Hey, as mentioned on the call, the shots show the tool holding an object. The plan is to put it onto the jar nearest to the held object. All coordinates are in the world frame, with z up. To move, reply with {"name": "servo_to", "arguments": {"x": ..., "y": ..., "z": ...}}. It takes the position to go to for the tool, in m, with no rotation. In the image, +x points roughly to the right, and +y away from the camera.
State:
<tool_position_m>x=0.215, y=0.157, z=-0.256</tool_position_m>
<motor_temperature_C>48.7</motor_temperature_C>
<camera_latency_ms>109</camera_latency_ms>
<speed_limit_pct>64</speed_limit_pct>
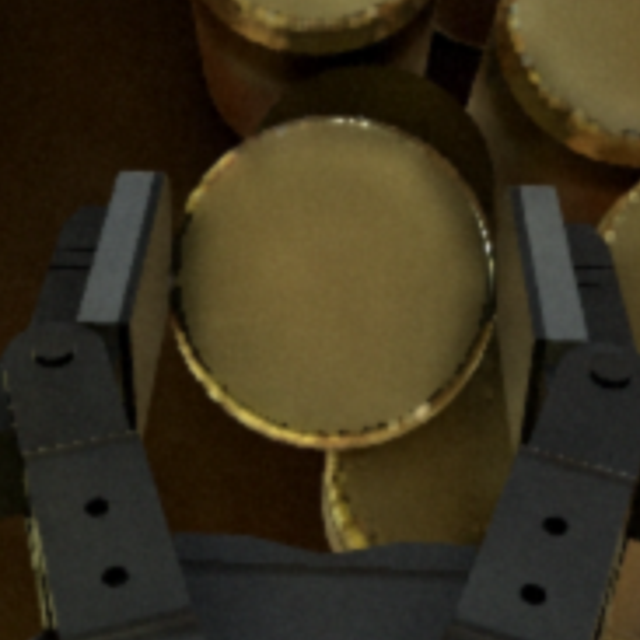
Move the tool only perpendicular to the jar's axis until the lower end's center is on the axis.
{"name": "servo_to", "arguments": {"x": 0.222, "y": 0.178, "z": -0.256}}
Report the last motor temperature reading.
48.7 C
